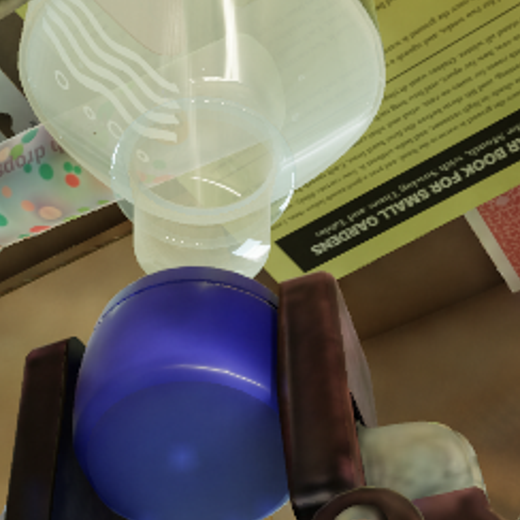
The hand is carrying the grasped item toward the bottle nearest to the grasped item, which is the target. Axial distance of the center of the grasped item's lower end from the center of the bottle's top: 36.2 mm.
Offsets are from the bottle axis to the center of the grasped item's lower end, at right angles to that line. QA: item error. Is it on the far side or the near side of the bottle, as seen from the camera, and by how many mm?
Near side, 13.7 mm
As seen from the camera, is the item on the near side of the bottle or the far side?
near
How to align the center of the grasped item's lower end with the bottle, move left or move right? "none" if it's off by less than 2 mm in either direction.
none
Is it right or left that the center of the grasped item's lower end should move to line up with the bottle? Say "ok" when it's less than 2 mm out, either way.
ok
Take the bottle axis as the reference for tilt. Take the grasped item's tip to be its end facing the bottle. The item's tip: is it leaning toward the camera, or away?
away
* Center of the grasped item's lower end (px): [198, 349]
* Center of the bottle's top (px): [202, 246]
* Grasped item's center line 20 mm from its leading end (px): [193, 451]
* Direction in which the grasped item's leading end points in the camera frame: [0.00, -0.63, 0.78]
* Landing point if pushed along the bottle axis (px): [200, 182]
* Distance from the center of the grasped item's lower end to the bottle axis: 13.7 mm
